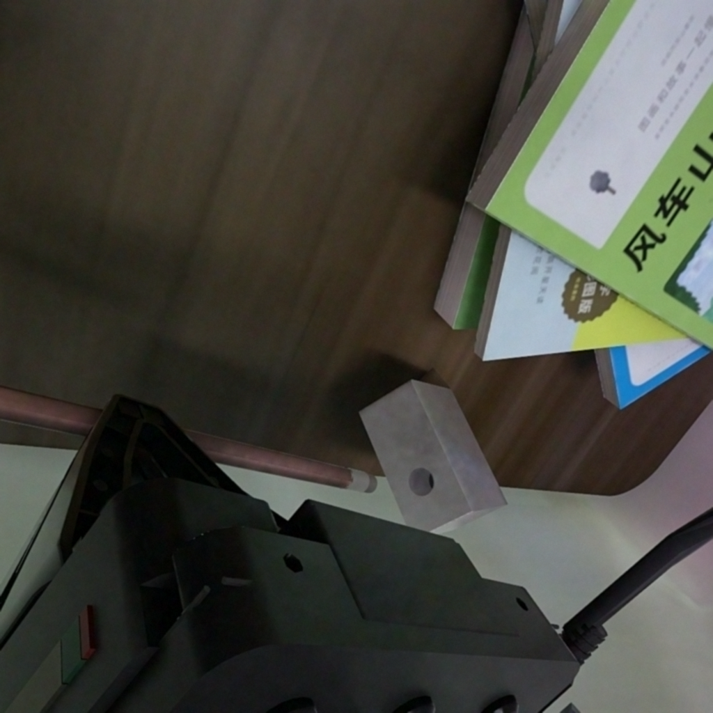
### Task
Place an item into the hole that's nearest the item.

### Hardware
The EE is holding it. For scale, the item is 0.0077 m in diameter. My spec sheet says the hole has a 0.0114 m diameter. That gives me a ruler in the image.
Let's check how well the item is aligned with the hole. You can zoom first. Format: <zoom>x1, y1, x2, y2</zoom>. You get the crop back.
<zoom>290, 390, 480, 580</zoom>
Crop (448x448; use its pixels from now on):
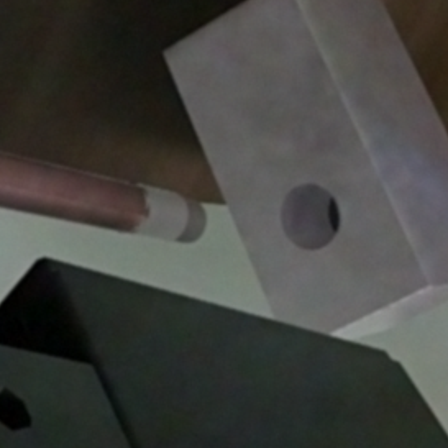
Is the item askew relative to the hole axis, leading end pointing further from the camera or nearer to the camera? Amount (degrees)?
nearer, 8°
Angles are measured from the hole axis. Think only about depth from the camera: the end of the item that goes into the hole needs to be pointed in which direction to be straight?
Away from the camera
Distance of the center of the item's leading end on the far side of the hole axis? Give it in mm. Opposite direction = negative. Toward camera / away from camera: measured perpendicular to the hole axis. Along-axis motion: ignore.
5.2
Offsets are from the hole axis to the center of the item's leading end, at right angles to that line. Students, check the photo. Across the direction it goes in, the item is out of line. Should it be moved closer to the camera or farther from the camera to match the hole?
Closer
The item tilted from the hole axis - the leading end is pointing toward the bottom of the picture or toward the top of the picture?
down
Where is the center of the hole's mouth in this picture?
[309, 216]
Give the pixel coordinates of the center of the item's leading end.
[192, 222]
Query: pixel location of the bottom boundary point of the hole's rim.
[312, 250]
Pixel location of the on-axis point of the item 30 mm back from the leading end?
[61, 193]
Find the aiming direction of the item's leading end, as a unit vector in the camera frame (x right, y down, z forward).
[0.64, 0.29, 0.71]
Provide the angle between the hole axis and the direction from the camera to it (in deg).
26°
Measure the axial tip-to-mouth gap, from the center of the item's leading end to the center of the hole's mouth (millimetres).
31.6 mm
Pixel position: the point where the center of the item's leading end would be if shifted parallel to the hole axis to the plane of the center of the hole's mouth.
[282, 215]
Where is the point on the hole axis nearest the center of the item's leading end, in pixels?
[221, 223]
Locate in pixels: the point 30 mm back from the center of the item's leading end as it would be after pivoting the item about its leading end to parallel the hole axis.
[84, 230]
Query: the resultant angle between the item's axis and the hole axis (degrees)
13°
